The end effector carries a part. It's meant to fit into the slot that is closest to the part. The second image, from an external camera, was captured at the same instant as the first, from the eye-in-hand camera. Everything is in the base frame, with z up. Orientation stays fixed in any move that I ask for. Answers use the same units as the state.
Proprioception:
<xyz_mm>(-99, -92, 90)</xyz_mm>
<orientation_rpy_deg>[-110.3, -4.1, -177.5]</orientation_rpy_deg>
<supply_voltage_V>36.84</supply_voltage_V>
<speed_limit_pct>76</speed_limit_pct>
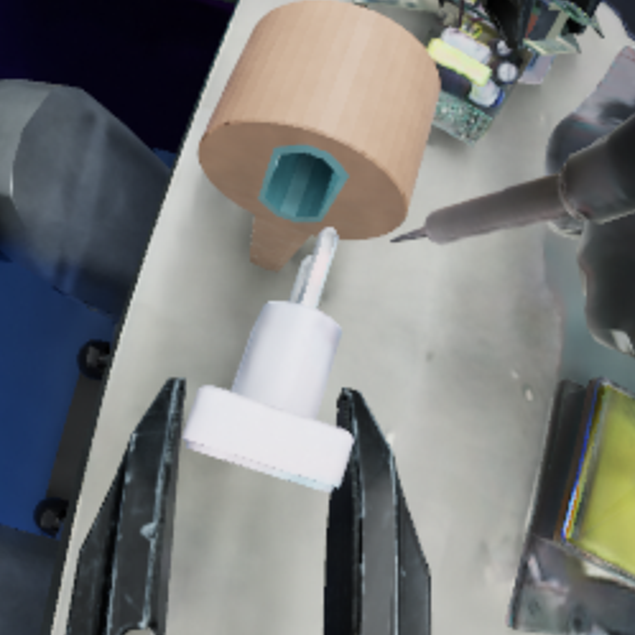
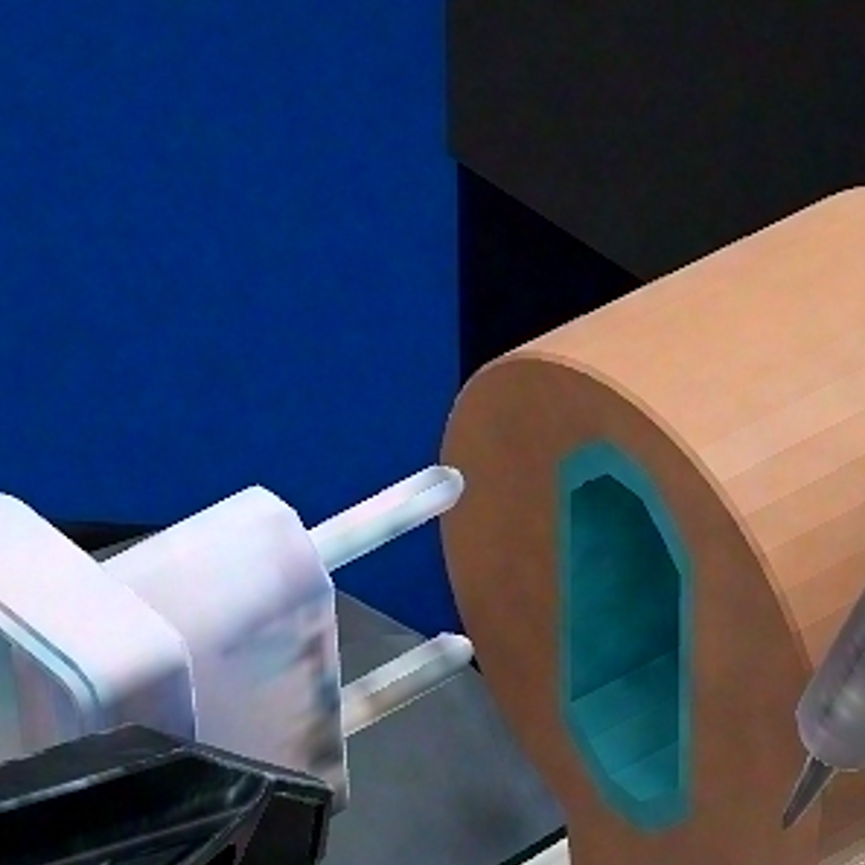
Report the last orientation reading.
[-110.3, -4.1, -177.5]
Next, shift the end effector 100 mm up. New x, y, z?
(-99, -92, 190)
